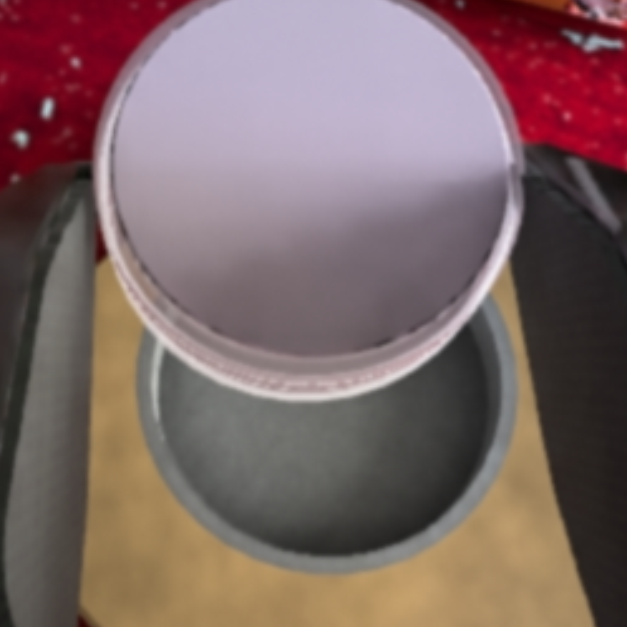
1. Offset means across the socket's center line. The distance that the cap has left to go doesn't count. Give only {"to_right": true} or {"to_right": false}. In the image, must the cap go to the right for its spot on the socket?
{"to_right": true}
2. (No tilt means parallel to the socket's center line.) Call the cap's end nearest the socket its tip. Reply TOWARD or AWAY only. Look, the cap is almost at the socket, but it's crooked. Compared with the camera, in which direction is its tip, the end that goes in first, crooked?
AWAY
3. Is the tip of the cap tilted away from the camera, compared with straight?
Yes
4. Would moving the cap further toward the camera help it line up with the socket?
Yes
